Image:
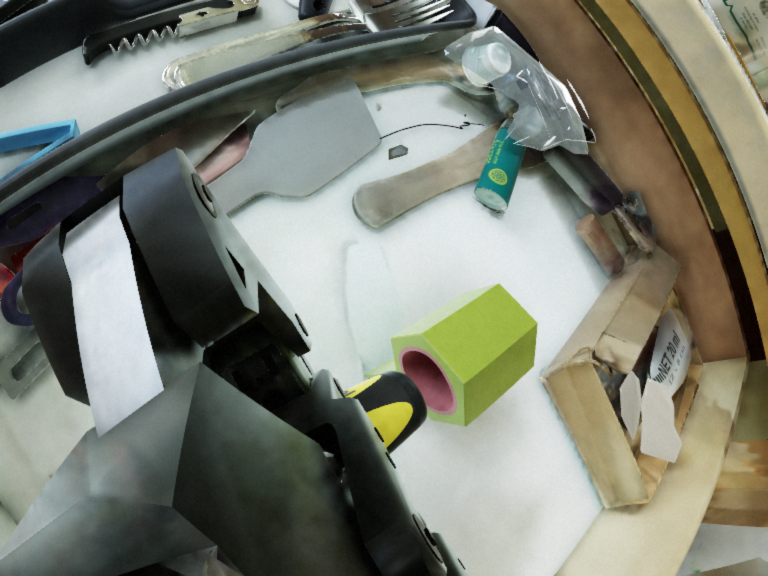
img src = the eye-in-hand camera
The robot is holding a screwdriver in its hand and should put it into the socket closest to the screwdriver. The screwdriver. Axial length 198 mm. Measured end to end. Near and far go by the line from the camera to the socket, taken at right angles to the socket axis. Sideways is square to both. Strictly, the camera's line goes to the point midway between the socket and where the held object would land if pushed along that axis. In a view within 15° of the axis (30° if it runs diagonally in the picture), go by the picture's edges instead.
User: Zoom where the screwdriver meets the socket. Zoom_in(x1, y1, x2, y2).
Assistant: zoom_in(350, 300, 530, 480)
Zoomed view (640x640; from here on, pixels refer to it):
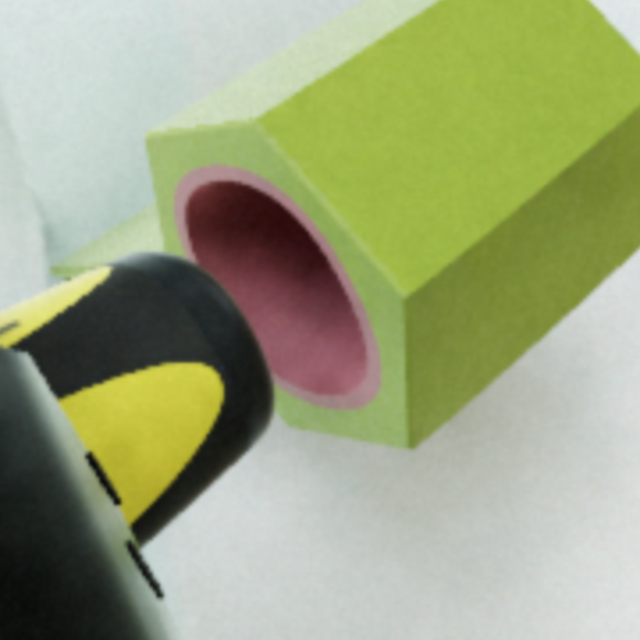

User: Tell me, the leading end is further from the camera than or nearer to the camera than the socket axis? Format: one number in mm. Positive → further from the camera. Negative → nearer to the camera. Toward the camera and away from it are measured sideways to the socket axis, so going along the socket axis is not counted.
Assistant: -9.7

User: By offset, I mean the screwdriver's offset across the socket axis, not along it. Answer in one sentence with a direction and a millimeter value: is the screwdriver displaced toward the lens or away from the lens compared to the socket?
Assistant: It is displaced 9.7 mm toward the lens.

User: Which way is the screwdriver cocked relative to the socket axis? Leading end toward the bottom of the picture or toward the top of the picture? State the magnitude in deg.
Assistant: 1 degree down

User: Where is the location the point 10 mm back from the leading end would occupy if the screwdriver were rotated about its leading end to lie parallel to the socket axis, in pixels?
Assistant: (145, 379)

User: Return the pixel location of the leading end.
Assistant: (220, 326)

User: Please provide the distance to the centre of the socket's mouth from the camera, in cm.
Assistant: 15.9 cm

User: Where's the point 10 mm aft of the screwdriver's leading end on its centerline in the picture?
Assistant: (145, 378)

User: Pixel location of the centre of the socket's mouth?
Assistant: (272, 290)

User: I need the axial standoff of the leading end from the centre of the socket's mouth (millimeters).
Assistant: 12.2

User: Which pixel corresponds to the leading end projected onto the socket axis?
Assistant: (190, 348)
